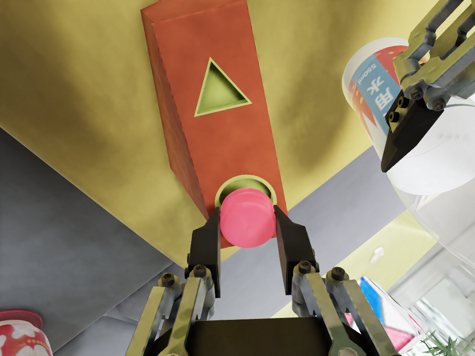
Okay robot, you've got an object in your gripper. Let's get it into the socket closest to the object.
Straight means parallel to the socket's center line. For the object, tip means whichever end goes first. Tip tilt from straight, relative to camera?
4° toward the camera.
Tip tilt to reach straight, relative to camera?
4° away from the camera.
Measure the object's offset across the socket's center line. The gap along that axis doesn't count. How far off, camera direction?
2.2 mm too close to the camera.
